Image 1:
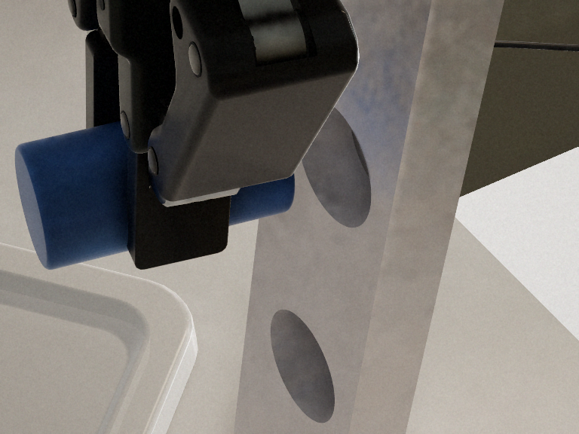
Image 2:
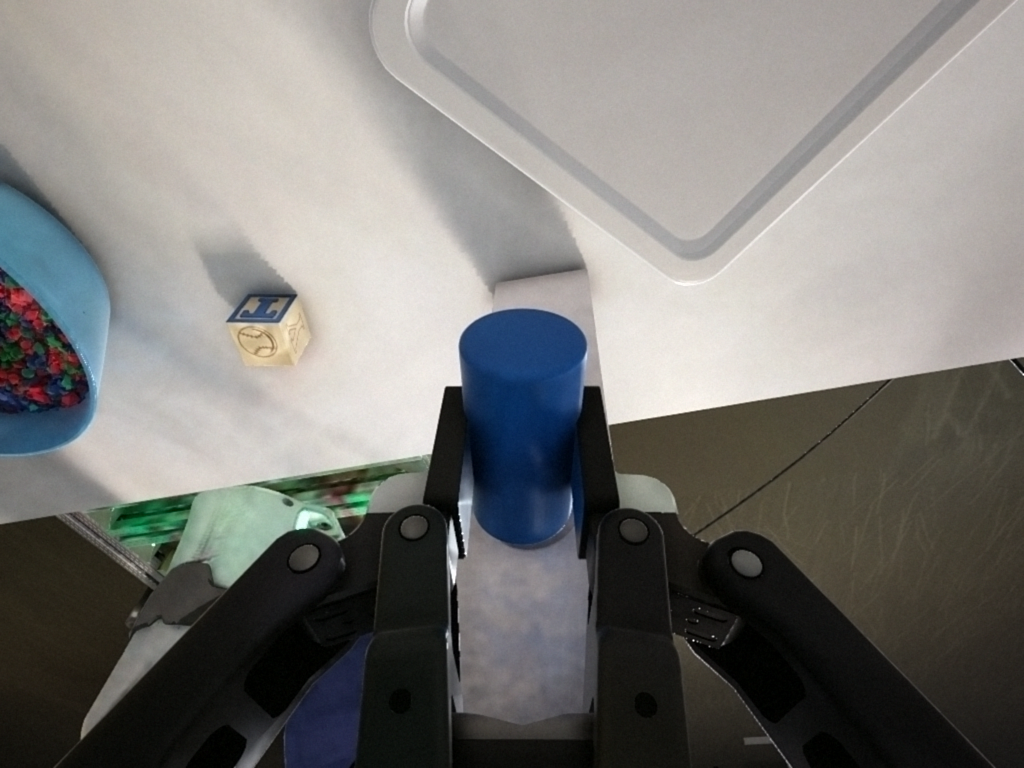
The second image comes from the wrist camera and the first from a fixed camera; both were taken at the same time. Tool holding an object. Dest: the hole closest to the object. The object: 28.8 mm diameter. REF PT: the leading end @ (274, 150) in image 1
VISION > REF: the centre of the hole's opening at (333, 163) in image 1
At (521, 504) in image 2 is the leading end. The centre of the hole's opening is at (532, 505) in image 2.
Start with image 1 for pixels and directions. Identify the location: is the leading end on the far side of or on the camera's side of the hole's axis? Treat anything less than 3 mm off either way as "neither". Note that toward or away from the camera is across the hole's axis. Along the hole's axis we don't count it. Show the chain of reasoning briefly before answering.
Image 1: leading end at (274, 150), hole at (333, 163)
Image 2: leading end at (521, 504), hole at (532, 505)
Let g be the gap along the axis, d the offset away from image 1's camera, and s the offset downward in image 1
s ≈ -7.5 mm
In image 1 it looks 11.6 mm out along the axis: 0.9 g + 0.45 d = 11.6
In image 2 it looks -2.9 mm across the axis (right is positive): 0.81 d - 0.58 s = -2.9
Solving: g = 17.4 mm, d = -9.0 mm
Final answer: Camera's side

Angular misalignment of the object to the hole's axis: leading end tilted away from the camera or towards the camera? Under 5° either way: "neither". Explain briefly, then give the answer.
If it were straight, the object would be seen about 65° from end-on
It's seen about 75° from end-on
Its tail end leans 75 - 65 = 10° away from the camera, so its leading end points towards the camera
Final answer: Towards

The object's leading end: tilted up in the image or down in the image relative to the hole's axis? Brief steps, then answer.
Leading end at (274, 150)
50 mm back along its center line: (63, 200)
If it were straight, that would be at (79, 220)
The difference has a component of 24.6 px up in the image
At about 4.54 px/mm, that's 24.6 / 4.54 = 5.4 mm
Its tail end leans asin(5.4 / 50) = 6° that way, so its leading end points down in the image
Final answer: Down
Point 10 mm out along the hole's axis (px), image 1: (297, 176)
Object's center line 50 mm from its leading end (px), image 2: (522, 365)
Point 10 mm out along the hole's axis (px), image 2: (527, 487)
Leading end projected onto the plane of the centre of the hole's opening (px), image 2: (532, 536)
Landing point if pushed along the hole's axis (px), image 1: (338, 127)

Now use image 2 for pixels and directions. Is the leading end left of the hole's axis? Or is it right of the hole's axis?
Left

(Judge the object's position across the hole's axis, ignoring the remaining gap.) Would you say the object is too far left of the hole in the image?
Yes

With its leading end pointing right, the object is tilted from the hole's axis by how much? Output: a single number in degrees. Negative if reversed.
-11

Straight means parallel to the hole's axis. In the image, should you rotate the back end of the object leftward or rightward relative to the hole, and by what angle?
Leftward, 11°
